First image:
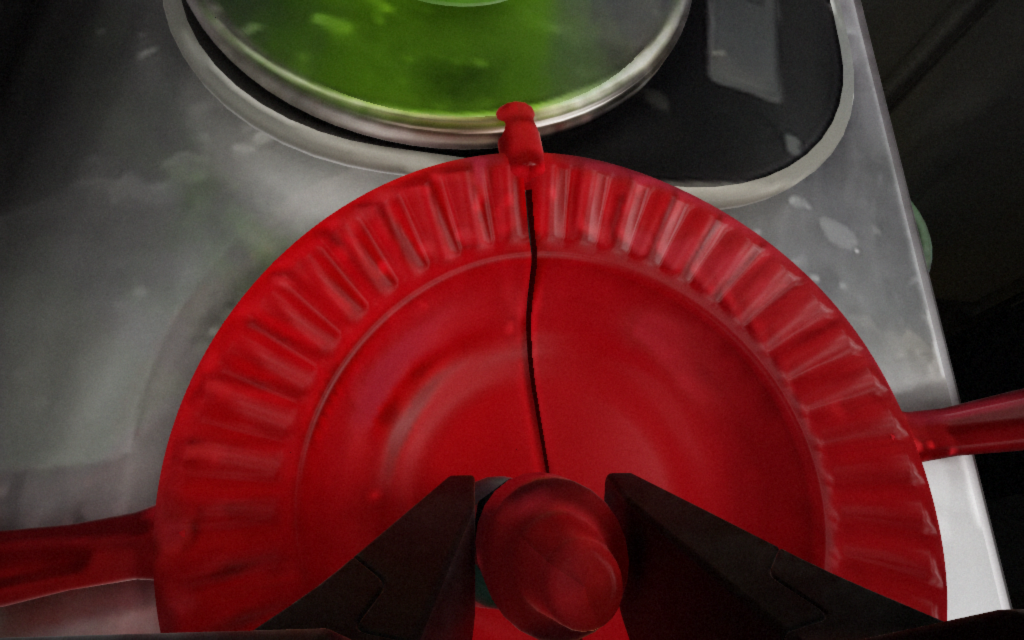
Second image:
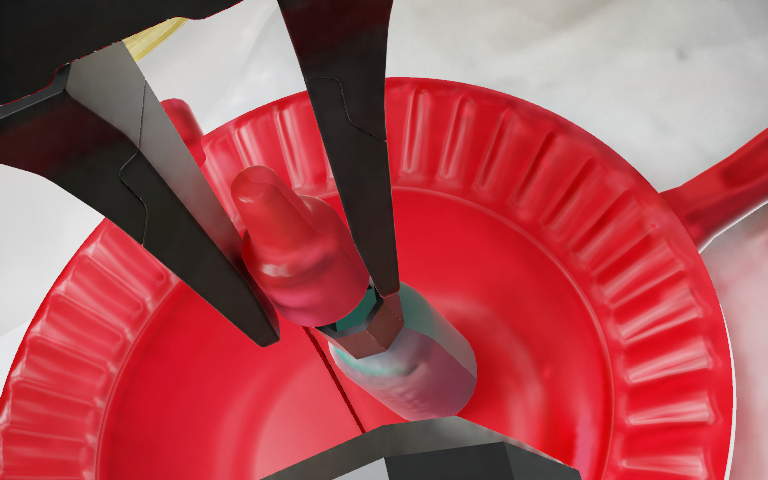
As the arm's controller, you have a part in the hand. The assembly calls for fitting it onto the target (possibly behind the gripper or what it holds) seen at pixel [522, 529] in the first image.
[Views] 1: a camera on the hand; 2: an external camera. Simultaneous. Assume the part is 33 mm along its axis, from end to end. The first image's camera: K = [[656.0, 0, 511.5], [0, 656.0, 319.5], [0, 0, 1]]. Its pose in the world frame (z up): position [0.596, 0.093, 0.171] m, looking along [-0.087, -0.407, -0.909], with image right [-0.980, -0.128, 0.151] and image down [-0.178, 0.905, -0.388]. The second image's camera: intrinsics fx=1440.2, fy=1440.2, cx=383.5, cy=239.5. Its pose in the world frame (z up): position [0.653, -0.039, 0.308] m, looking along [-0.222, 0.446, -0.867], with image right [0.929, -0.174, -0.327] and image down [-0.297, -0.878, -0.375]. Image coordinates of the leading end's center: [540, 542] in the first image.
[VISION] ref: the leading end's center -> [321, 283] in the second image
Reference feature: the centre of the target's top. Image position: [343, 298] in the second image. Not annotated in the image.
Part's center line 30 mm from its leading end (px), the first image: [568, 579]
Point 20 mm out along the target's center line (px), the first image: [546, 514]
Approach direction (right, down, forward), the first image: [-0.15, 0.39, 0.91]
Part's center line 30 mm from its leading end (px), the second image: [264, 191]
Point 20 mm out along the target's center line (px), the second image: [305, 262]
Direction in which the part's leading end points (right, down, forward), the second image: [0.31, 0.57, 0.76]
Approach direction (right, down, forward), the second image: [0.33, 0.38, 0.87]
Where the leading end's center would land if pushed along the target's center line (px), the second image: [330, 292]
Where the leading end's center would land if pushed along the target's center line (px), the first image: [534, 544]
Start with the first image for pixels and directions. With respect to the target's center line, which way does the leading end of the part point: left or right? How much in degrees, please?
Right, 4.7 deg
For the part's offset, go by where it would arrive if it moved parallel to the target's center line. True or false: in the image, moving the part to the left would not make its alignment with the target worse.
True
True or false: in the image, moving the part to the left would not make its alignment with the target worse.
True
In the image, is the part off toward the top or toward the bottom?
Bottom
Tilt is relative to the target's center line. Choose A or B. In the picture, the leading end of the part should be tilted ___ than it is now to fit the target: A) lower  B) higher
A
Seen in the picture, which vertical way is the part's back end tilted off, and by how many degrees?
Down, 12.0°
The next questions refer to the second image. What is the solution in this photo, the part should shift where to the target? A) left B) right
B
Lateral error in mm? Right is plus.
-3 mm
